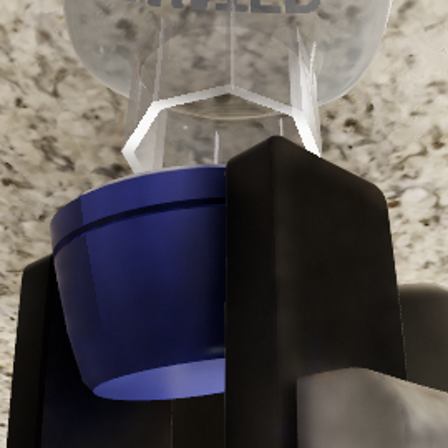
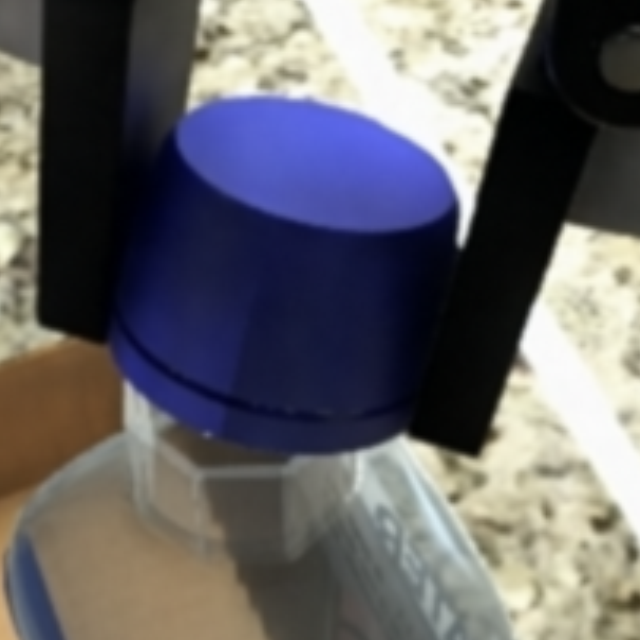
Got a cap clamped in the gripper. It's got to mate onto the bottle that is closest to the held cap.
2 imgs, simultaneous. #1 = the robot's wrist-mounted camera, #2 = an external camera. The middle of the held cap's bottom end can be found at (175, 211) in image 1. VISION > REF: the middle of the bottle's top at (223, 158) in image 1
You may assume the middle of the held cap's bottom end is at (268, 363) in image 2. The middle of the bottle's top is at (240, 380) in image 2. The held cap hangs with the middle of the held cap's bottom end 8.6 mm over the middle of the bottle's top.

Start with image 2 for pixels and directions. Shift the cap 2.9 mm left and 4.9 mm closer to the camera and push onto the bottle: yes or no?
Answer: No. That move goes the wrong way. Swing the cap's back end 14° left and 18° closer to the camera, pivoting on its leading end. Shift the cap 2.9 mm left and 4.9 mm farther from the camera. Then slide it straight on.
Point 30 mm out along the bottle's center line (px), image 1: (217, 357)
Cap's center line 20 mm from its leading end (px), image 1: (198, 368)
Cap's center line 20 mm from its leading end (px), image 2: (314, 175)
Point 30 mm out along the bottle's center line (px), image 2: (226, 164)
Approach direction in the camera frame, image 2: [0.05, 0.50, 0.86]
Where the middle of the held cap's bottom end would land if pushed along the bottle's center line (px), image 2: (270, 416)
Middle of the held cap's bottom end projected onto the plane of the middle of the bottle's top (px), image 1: (179, 160)
